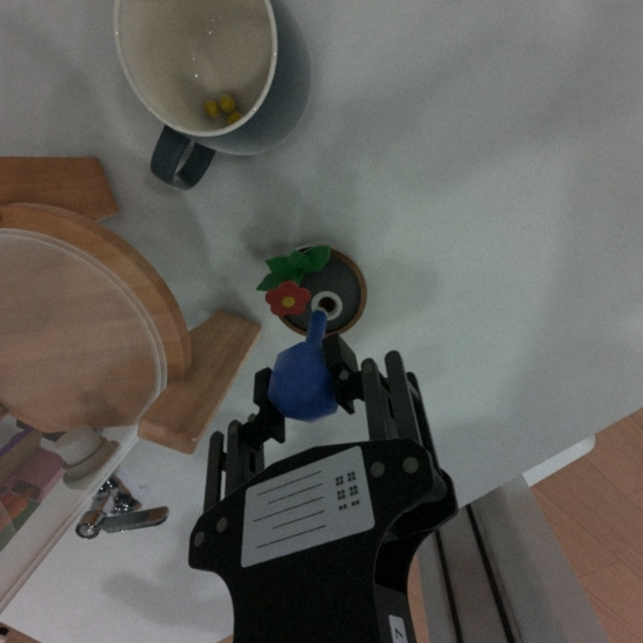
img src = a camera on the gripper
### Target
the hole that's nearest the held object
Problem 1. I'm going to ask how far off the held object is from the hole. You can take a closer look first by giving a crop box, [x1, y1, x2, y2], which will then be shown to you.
[250, 260, 350, 360]
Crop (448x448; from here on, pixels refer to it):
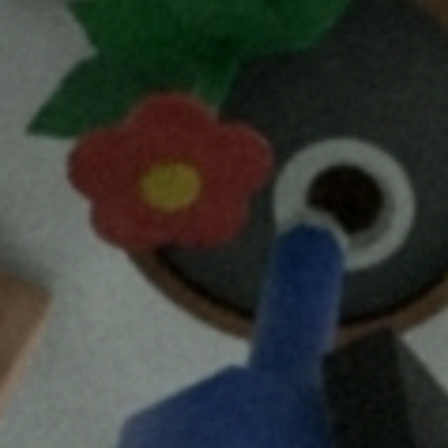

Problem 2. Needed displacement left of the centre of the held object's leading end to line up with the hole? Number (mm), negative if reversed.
-3.6

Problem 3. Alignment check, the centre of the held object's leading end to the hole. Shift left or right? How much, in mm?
Right, 3.6 mm

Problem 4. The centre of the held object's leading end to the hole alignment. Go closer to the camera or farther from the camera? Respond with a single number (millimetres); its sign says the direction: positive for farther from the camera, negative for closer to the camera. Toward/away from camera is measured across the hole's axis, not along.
3.4

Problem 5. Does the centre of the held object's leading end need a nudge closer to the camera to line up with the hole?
No

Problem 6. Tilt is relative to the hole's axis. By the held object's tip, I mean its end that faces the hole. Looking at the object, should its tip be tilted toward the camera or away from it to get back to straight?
away
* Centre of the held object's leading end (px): (311, 236)
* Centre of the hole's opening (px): (343, 205)
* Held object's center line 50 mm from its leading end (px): (276, 423)
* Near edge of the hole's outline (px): (353, 161)
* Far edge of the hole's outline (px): (333, 248)
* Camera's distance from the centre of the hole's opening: 25.1 cm
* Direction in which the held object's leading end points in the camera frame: [0.08, -0.45, 0.89]
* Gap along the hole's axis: 22.4 mm
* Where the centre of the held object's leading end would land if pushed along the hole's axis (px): (325, 180)
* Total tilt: 3 degrees
